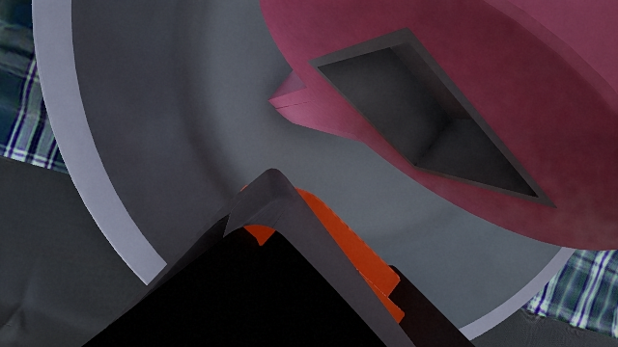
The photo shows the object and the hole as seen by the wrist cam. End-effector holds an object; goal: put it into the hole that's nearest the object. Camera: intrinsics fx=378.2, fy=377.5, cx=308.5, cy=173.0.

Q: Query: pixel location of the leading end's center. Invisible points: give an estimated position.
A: [331, 225]
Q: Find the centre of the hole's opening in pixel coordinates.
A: [412, 123]
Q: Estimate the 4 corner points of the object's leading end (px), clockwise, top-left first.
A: [269, 177], [315, 193], [407, 283], [342, 245]
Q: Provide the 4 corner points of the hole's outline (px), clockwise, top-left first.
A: [316, 67], [408, 41], [539, 198], [414, 166]
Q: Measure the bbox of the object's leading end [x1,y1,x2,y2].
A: [269, 177, 407, 283]
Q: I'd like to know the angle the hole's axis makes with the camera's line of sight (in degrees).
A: 70
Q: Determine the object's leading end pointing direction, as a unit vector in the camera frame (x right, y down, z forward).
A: [0.64, -0.74, 0.19]
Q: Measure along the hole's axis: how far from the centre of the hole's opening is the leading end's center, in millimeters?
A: 23 mm
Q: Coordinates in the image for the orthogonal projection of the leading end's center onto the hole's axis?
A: [332, 224]
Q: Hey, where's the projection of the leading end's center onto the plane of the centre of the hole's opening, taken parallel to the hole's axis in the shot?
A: [397, 142]
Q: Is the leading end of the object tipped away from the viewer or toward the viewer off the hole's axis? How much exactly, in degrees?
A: 7° away
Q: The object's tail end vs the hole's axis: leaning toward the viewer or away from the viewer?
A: Toward
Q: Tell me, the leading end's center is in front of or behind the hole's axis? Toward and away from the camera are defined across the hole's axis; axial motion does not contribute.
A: Behind
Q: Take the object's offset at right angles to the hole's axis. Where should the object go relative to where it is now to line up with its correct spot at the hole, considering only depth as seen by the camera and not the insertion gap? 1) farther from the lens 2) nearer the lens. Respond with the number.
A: 2
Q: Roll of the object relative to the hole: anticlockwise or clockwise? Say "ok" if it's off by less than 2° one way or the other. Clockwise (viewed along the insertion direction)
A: ok
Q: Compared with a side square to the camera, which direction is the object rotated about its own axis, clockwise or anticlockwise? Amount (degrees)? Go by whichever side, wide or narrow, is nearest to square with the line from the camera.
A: 28° clockwise
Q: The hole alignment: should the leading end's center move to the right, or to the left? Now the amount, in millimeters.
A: 0 mm
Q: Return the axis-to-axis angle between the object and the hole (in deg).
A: 7
